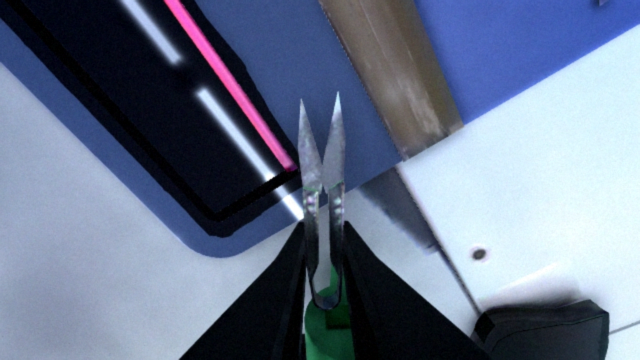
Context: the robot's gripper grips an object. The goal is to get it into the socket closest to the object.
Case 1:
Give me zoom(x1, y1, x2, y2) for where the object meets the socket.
zoom(250, 190, 420, 360)
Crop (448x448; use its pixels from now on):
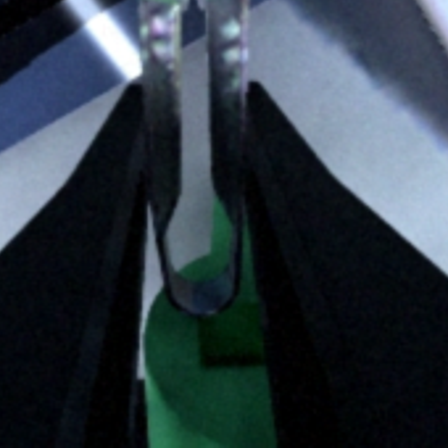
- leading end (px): (202, 302)
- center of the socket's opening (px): (252, 332)
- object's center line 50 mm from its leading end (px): (197, 96)
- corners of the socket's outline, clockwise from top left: (196, 304), (299, 300), (314, 363), (200, 367)
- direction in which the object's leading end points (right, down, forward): [0.03, 0.94, 0.33]
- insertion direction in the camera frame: [0.02, 0.94, 0.33]
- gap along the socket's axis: 2.4 mm
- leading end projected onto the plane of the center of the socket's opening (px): (202, 310)
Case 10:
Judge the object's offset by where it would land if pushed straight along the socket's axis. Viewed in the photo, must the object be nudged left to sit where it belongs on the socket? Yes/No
No
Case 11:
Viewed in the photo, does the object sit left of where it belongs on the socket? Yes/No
Yes
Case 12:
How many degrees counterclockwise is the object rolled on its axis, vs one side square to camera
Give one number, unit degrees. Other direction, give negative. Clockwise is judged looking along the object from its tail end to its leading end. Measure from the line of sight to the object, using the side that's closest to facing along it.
2
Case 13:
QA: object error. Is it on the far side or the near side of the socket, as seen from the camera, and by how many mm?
Far side, 4.5 mm
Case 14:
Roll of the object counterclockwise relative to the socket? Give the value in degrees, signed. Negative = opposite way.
0
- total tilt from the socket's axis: 0 degrees
